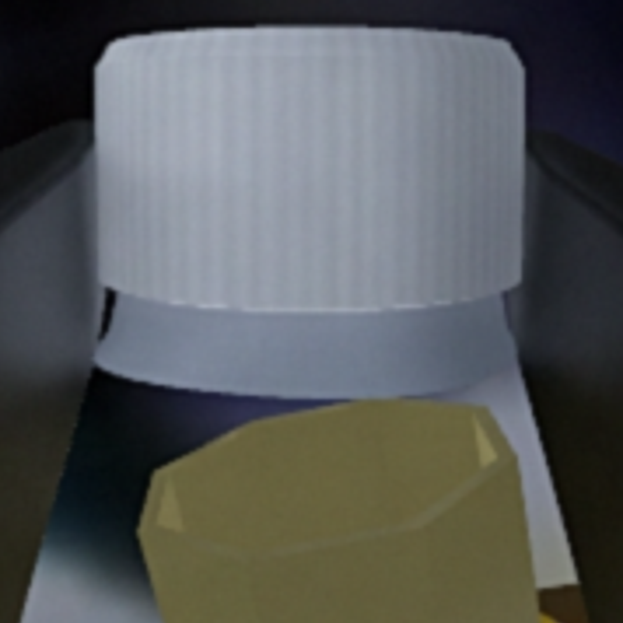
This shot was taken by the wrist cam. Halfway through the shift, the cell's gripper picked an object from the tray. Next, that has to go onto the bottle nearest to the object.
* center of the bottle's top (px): (324, 465)
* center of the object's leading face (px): (309, 346)
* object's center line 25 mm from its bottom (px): (309, 60)
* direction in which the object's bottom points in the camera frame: [0.00, 0.99, 0.11]
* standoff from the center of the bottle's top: 6.7 mm
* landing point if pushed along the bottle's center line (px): (324, 416)
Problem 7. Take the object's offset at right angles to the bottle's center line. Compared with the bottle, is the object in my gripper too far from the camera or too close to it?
It's too far from the camera.
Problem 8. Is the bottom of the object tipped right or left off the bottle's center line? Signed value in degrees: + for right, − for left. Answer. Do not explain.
-12
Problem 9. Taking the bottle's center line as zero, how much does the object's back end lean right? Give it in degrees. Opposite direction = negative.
+12
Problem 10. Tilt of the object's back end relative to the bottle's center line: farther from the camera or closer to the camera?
farther
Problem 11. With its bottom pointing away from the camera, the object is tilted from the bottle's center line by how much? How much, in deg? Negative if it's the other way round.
-4
